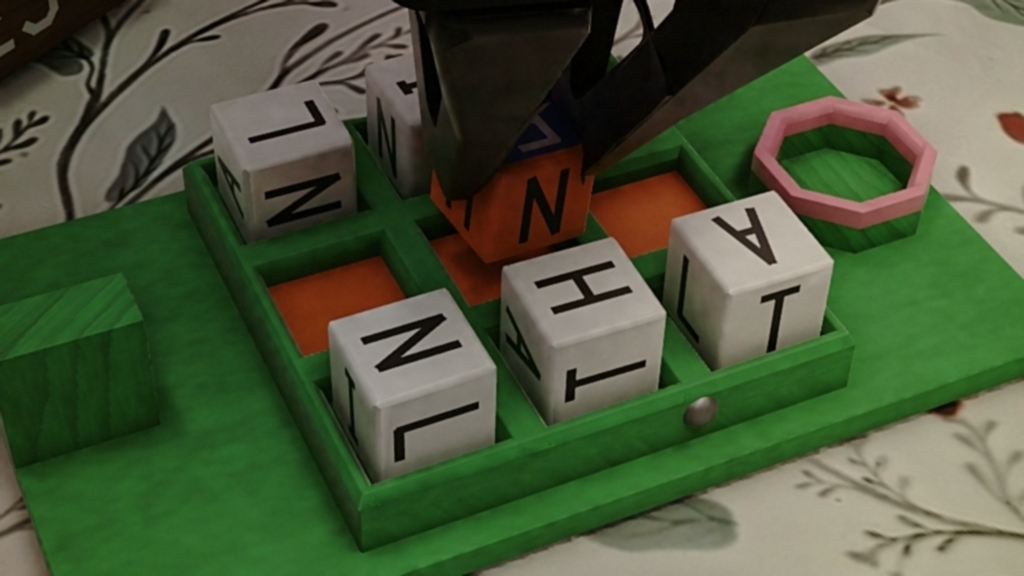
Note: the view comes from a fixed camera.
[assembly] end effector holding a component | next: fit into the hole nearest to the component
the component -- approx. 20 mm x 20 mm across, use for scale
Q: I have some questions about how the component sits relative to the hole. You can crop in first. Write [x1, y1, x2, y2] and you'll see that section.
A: [330, 80, 690, 440]
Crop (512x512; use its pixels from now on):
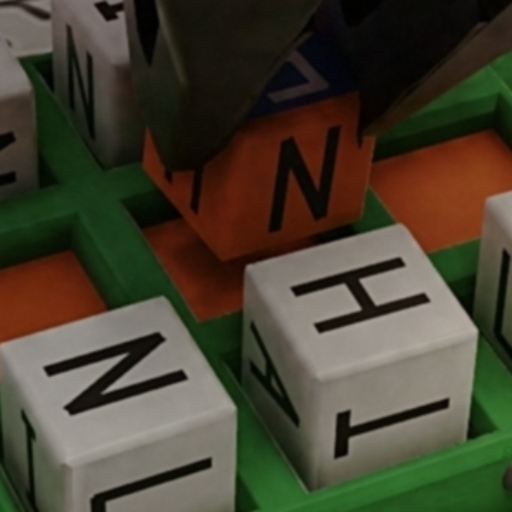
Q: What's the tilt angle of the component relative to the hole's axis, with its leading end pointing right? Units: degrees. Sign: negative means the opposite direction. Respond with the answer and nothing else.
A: -5
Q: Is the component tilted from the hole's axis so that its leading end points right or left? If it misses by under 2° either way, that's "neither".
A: Left
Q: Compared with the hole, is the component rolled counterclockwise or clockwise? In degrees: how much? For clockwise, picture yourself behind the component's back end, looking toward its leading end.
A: Counterclockwise, 6°
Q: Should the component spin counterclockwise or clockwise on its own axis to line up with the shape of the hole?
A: Clockwise
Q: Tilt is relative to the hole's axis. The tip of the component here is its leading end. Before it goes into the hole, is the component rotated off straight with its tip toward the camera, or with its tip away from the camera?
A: It's rotated with its tip toward the camera.
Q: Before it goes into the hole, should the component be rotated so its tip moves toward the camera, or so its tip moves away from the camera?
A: It should be rotated so its tip moves away from the camera.
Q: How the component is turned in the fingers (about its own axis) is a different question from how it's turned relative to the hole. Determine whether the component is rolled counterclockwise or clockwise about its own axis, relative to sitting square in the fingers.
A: Counterclockwise
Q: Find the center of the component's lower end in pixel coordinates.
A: (251, 197)
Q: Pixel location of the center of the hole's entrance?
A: (246, 232)
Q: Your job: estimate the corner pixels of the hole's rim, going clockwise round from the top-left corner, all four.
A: (120, 199), (292, 150), (376, 266), (197, 320)
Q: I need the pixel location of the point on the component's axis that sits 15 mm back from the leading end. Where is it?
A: (264, 96)
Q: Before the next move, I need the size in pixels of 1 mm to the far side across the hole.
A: 5.5
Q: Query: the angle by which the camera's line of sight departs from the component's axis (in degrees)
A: 52°
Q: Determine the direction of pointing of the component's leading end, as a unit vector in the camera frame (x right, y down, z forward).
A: [-0.11, 0.75, 0.65]
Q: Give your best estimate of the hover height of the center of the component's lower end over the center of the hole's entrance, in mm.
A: 5.9 mm
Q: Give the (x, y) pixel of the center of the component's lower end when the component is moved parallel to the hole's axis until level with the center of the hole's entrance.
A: (250, 233)
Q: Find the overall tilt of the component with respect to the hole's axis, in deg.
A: 5°
